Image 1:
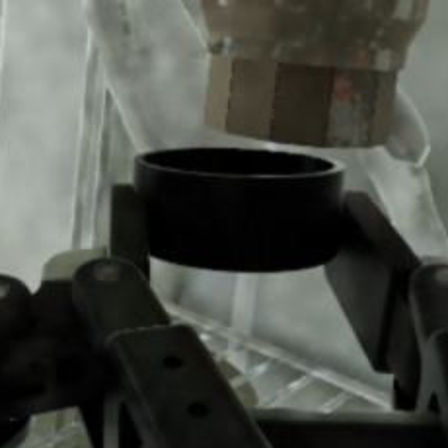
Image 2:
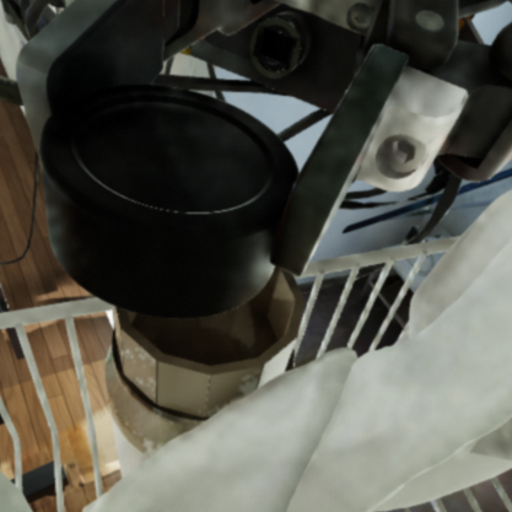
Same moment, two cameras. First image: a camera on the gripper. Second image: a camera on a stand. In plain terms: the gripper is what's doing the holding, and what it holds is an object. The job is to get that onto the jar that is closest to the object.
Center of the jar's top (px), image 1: [292, 131]
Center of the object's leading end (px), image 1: [236, 160]
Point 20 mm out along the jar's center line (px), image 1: [280, 218]
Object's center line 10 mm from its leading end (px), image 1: [234, 205]
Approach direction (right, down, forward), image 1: [0.08, -0.98, -0.19]
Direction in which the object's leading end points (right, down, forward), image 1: [0.01, -0.99, -0.12]
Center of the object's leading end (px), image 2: [166, 235]
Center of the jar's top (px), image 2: [210, 294]
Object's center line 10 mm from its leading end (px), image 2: [172, 193]
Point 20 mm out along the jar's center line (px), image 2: [220, 214]
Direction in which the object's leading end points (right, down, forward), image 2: [-0.19, 0.58, 0.79]
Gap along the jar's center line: 6.7 mm
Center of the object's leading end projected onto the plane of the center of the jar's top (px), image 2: [166, 260]
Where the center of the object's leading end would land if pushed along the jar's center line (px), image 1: [239, 129]

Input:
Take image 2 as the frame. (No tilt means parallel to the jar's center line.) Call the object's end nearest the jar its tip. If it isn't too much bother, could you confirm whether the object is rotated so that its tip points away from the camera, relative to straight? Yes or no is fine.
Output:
No

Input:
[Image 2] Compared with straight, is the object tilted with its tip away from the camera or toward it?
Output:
It's tilted with its tip toward the camera.

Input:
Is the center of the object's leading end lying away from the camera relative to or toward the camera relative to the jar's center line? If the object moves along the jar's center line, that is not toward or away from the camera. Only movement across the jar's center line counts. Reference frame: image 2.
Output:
Away

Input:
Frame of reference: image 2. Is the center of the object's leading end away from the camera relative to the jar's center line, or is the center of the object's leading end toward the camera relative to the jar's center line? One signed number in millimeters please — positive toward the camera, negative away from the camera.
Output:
-8.5

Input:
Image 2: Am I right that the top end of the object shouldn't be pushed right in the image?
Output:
Yes

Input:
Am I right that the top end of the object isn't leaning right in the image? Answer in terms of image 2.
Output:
No

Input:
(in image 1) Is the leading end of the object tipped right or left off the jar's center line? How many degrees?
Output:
Left, 5°
